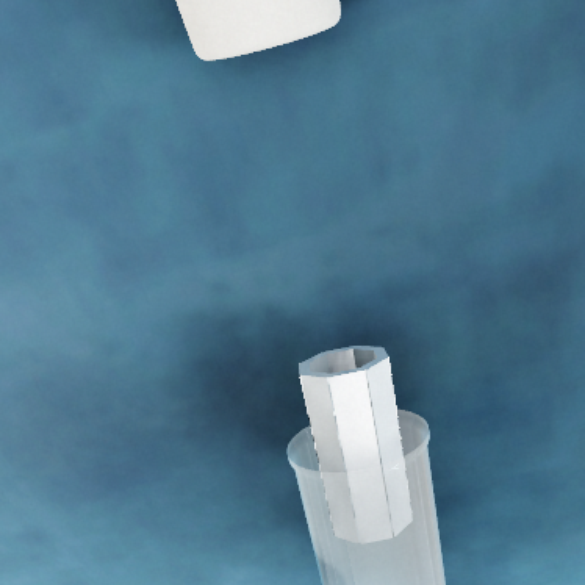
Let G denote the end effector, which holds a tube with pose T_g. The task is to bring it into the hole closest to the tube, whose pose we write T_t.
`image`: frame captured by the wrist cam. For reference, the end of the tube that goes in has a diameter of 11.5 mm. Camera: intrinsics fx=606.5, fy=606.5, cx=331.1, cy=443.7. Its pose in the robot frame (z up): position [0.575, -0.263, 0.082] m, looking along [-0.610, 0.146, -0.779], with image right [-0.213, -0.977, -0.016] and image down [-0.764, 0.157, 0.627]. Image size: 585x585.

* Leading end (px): (342, 360)
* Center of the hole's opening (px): (269, 41)
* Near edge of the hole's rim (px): (271, 47)
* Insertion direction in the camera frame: [-0.21, -0.76, -0.61]
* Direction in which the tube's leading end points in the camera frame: [-0.18, -0.89, -0.41]
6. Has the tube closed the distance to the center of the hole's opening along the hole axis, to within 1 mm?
No
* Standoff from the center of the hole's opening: 3.50 cm
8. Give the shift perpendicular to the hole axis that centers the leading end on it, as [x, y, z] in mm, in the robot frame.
[0.0, 0.1, -3.7]
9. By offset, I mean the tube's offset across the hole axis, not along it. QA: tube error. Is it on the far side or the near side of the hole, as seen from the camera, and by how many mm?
Near side, 3.7 mm
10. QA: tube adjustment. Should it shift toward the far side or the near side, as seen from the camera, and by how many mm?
Far side, 3.7 mm
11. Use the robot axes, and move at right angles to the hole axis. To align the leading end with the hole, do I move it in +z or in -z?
-z
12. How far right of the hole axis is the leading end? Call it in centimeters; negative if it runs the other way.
-0.03
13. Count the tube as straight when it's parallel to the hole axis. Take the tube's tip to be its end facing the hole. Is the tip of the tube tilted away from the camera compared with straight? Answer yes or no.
yes
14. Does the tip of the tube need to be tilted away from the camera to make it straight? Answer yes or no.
no
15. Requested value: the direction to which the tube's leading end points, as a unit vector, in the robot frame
[0.97, -0.02, -0.23]
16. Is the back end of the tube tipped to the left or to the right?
left
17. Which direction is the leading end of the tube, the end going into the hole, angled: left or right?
right
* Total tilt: 14°
